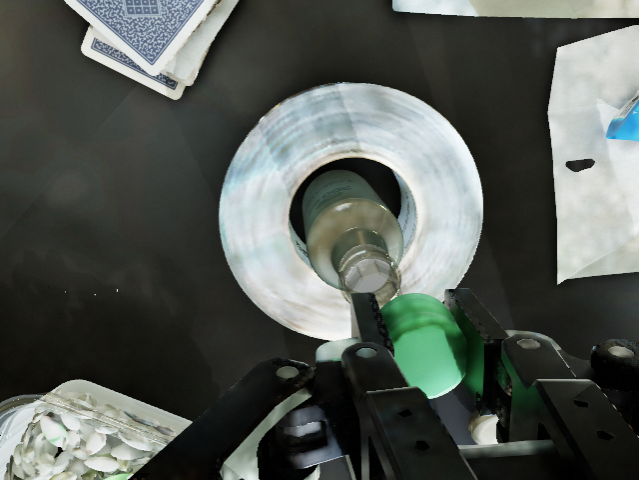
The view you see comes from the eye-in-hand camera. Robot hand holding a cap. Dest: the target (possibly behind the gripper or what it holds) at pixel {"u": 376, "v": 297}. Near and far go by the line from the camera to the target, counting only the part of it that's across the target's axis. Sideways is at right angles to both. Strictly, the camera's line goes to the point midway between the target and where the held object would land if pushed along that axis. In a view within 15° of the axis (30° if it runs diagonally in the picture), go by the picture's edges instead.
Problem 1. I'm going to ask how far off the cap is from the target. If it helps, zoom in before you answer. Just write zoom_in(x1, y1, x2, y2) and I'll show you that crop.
zoom_in(250, 210, 470, 430)
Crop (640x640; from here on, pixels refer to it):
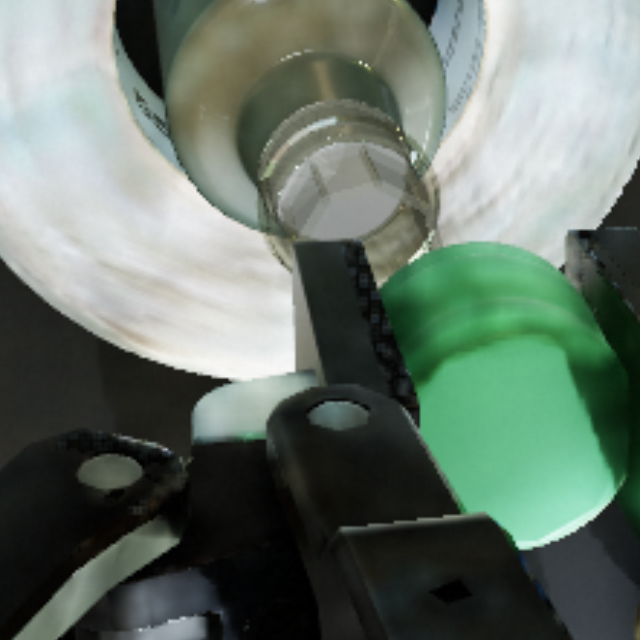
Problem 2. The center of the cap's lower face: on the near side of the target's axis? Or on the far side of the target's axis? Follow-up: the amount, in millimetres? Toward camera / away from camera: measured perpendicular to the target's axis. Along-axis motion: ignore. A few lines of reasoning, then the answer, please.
Leading end at (471, 348), target at (369, 254)
Gap along the axis ≈ 38.6 mm
Pushed straight on, it lands at (405, 216)
Its miss has a component of 19.6 px to the near side
Scale that way ≈ 7.15 px/mm
Offset = 19.6 / 7.15 = 2.7 mm
Final answer: Near side, 2.7 mm
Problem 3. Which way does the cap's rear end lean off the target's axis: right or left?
Left
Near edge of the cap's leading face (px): (427, 250)
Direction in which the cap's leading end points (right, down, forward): [-0.05, -0.33, 0.94]
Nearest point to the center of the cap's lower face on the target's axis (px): (427, 393)
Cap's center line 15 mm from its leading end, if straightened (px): (505, 417)
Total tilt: 3 degrees
